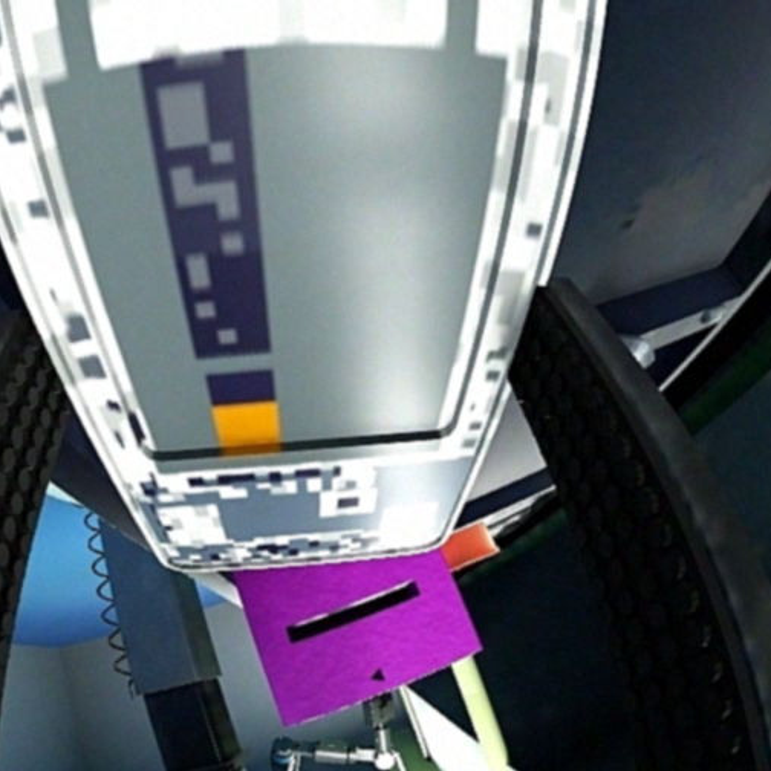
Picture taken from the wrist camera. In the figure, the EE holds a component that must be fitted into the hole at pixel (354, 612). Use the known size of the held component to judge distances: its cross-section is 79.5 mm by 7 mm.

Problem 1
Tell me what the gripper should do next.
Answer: Tilt the component's rear end 15 degrees down in the image, pivoting on its leading end. Twist it 14 degrees counterclockwise, as seen from its rear end. Shift the component 25.5 mm right and 2.7 mm down in the image. Then slide it straight in.
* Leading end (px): (304, 554)
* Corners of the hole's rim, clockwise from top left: (285, 627), (414, 579), (420, 594), (290, 643)
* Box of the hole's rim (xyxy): [285, 579, 420, 643]
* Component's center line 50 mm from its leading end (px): (300, 439)
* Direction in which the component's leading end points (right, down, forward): [0.04, 0.64, 0.76]
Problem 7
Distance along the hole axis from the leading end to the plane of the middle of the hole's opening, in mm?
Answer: Can't tell exactly when looking along the axis: about 131 to 161 mm. A look from the side would settle it.
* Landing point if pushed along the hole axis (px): (311, 608)
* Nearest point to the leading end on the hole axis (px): (395, 561)
